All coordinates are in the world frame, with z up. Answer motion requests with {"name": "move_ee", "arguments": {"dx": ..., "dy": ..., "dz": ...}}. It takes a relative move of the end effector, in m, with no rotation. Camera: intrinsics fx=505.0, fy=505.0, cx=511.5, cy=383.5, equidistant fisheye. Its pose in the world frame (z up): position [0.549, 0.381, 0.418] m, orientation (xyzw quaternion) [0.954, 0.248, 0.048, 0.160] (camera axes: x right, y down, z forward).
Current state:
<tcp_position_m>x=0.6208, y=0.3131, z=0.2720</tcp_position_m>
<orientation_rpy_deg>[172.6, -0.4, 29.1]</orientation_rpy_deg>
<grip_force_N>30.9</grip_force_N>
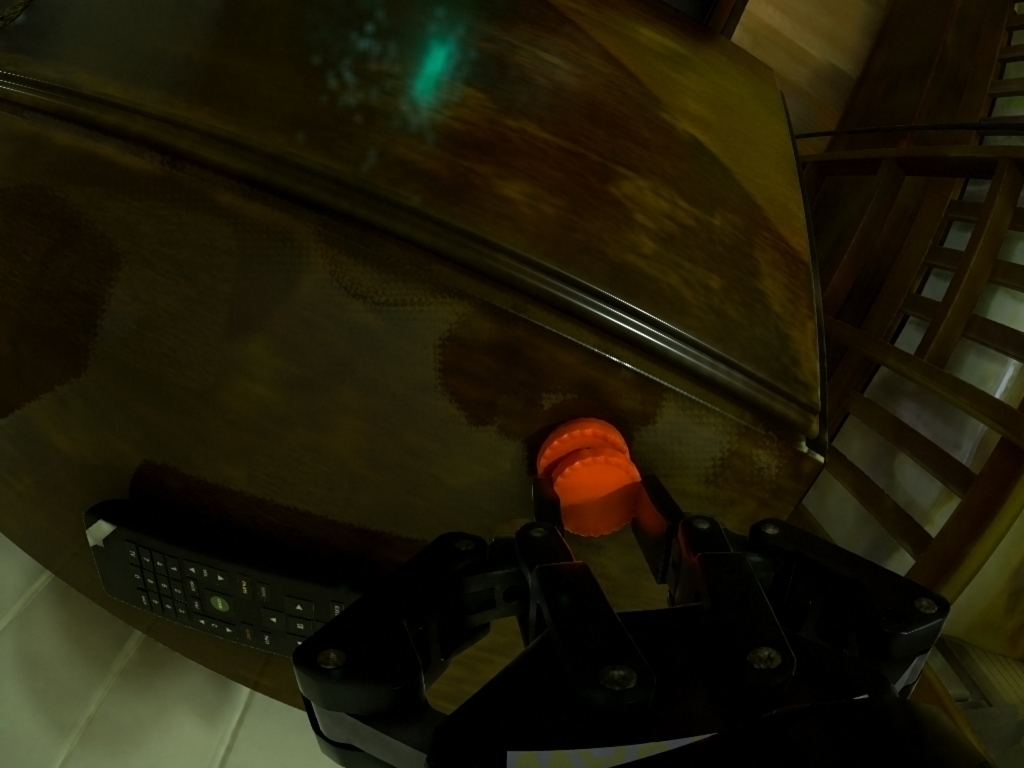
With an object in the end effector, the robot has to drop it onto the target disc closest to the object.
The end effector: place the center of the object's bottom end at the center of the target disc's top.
{"name": "move_ee", "arguments": {"dx": -0.0056, "dy": 0.0030, "dz": -0.0016}}
